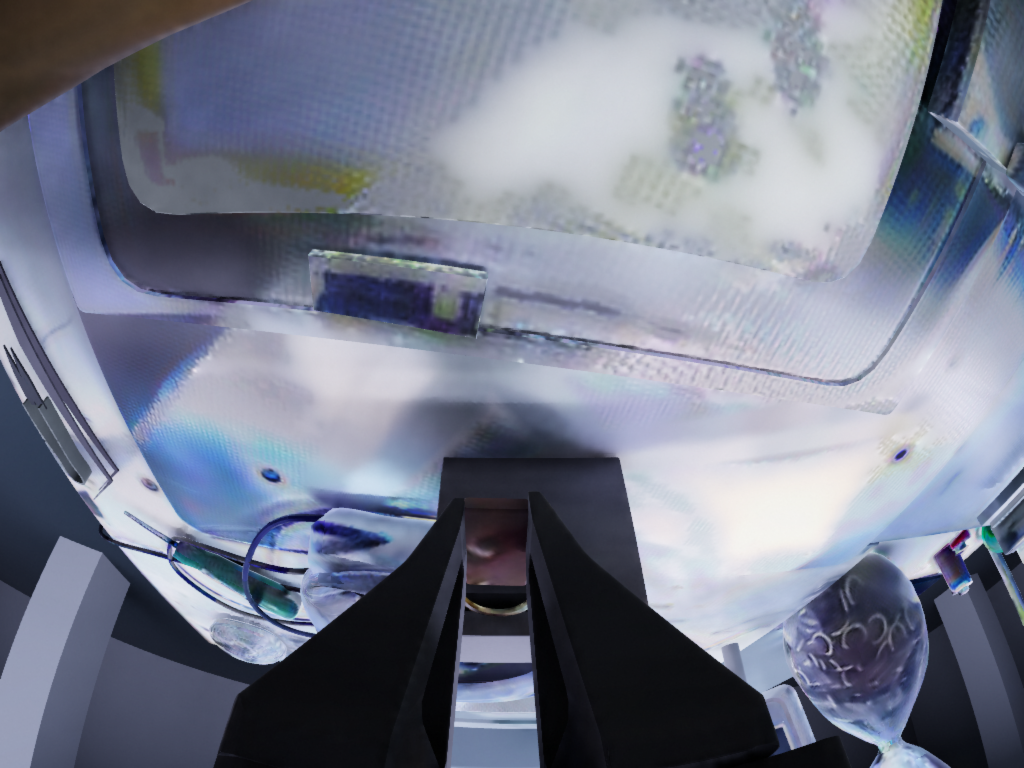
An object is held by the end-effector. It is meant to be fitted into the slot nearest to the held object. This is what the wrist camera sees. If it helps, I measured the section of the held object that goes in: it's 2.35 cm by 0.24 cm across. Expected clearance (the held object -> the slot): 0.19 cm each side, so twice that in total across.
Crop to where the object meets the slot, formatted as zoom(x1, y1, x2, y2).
zoom(400, 470, 620, 690)
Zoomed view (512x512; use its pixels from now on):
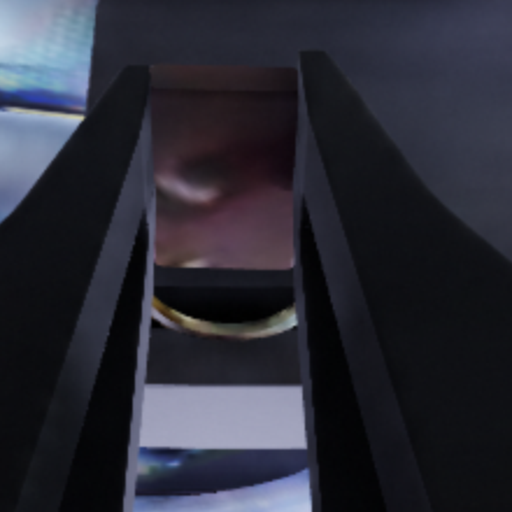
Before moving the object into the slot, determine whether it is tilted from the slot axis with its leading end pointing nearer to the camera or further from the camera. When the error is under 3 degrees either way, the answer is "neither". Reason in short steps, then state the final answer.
If it were straight, the object would be seen about 22° from end-on
It's seen about 33° from end-on
Its tail end leans 33 - 22 = 11° further from the camera, so its leading end points nearer to the camera
=> Nearer
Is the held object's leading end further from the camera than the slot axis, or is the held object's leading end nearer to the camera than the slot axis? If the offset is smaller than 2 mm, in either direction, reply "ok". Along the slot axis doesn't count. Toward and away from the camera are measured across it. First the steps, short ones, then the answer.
Leading end at (226, 337), slot at (224, 308)
Gap along the axis ≈ 0.3 mm
Pushed straight in, it lands at (226, 338)
Its miss has a component of 30.3 px nearer to the camera
Scale that way ≈ 6.91 px/mm
Offset = 30.3 / 6.91 = 4.4 mm
=> Nearer
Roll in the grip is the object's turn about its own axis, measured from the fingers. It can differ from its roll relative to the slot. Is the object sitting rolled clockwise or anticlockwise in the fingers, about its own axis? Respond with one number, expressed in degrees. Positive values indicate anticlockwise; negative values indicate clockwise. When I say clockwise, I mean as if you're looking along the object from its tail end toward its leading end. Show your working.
Across its leading end, its midline runs from (182, 336) to (269, 338)
Square in the fingers, that would run from (182, 336) to (269, 337)
So it's rolled about 2° clockwise
=> -2
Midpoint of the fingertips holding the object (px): (224, 104)
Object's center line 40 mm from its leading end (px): (223, 124)
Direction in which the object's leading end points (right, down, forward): [-0.02, 0.88, 0.48]
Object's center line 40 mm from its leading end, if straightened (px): (223, 188)
